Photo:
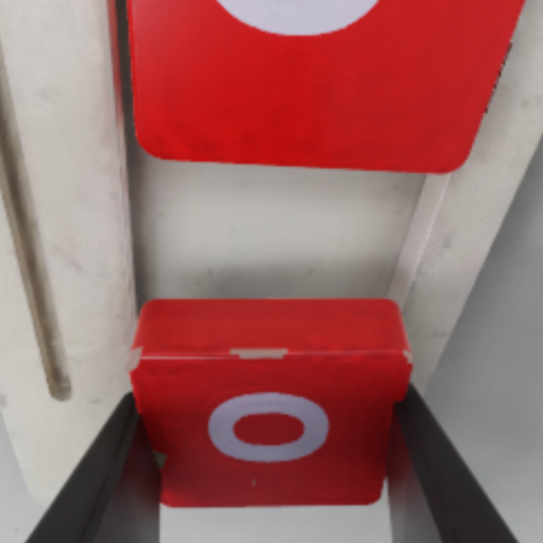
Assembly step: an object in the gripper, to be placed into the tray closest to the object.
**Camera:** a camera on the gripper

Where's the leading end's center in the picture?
[270, 385]

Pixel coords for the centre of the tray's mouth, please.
[263, 361]

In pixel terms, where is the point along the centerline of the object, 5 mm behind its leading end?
[270, 414]

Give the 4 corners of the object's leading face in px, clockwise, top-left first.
[135, 296], [403, 296], [371, 451], [167, 454]

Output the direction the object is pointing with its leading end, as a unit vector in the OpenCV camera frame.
[-0.04, -0.67, 0.74]

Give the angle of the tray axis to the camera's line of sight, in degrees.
50

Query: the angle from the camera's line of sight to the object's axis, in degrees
49

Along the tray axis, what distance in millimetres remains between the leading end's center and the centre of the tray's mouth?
2.8 mm

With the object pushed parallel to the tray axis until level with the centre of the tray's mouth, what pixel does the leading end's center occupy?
[268, 369]

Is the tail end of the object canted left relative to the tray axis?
yes

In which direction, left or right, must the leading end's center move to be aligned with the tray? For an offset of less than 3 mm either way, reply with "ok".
ok

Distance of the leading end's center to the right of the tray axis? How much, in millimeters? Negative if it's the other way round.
0.5

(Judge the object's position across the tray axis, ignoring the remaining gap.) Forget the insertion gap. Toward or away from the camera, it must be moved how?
Toward the camera

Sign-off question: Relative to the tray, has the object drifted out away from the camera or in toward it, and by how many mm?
Out away from the camera, 1.7 mm

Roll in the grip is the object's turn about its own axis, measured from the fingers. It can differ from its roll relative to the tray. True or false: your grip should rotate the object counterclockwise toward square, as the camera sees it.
True

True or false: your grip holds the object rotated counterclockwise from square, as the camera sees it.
False

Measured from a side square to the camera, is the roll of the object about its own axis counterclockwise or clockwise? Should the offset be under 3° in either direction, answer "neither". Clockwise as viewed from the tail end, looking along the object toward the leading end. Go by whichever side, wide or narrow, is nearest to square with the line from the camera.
neither

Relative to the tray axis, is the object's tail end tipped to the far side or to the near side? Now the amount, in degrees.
3° to the near side

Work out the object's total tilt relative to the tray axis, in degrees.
6
